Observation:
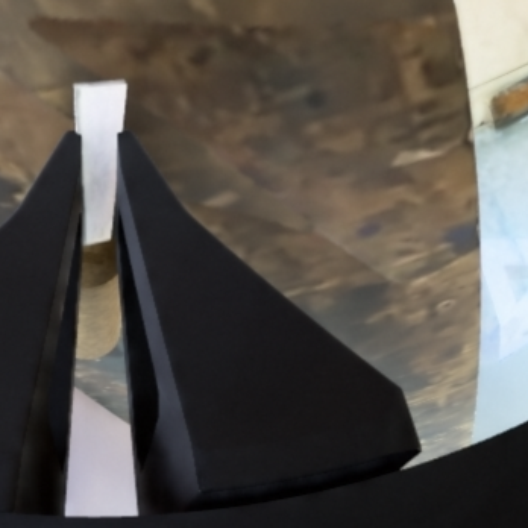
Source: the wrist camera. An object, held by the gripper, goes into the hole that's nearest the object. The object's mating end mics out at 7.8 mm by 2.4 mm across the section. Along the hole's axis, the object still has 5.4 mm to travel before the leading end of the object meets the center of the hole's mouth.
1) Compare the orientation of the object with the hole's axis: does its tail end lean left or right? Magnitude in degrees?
right, 1 degree
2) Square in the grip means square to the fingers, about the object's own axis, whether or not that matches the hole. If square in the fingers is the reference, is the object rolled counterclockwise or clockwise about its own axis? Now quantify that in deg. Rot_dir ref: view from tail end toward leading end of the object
counterclockwise, 8 degrees
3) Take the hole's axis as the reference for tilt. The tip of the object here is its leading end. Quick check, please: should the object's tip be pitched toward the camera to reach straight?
No
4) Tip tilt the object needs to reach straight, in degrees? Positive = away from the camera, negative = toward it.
+12°
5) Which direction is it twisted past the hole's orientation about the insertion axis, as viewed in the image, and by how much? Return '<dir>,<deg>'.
counterclockwise,17
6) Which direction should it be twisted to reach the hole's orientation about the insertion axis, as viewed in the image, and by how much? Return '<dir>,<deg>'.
clockwise,17
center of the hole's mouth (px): (84, 257)
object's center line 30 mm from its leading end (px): (98, 120)
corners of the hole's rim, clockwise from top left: (66, 248), (105, 254), (103, 265), (63, 259)
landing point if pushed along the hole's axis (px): (95, 256)
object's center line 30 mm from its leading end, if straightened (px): (95, 139)
